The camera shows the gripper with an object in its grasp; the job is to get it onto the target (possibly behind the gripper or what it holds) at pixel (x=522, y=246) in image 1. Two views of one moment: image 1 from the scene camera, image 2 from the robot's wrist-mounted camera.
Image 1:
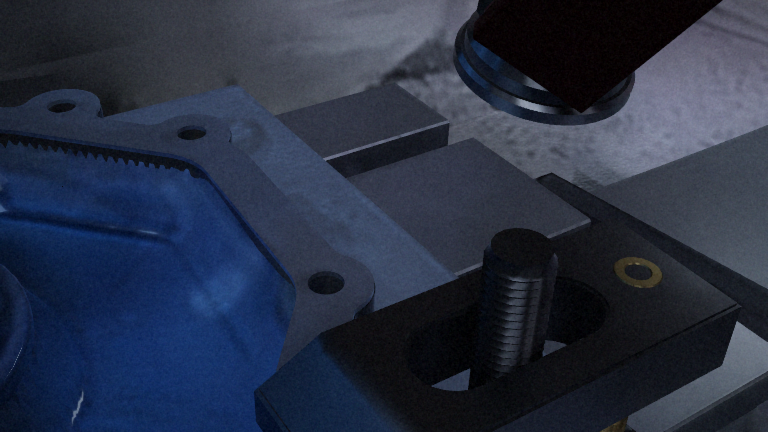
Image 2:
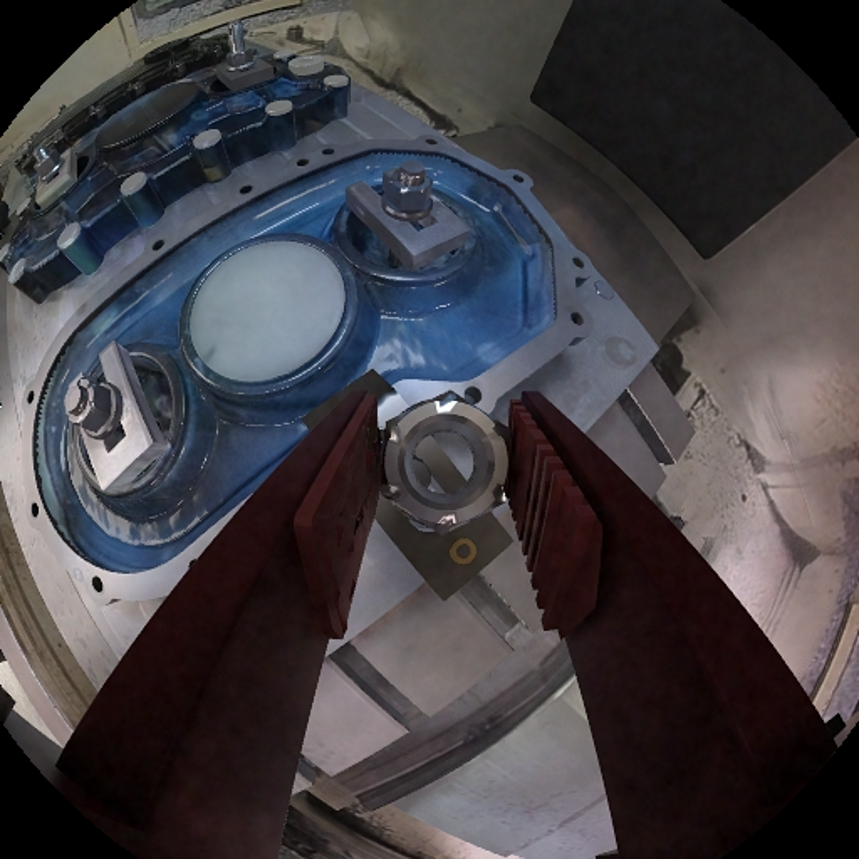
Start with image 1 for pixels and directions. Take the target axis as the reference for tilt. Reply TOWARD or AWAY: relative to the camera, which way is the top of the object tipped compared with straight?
TOWARD

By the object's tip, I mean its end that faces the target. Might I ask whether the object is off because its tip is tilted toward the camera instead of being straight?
No

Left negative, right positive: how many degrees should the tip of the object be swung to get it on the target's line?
7°

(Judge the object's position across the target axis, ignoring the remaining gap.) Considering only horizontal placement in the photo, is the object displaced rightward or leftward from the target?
It's displaced leftward.

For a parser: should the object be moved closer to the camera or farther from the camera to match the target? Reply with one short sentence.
It should be moved closer to the camera.

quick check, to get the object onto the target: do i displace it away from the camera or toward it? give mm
toward the camera, 4 mm

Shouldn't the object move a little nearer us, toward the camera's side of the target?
Yes
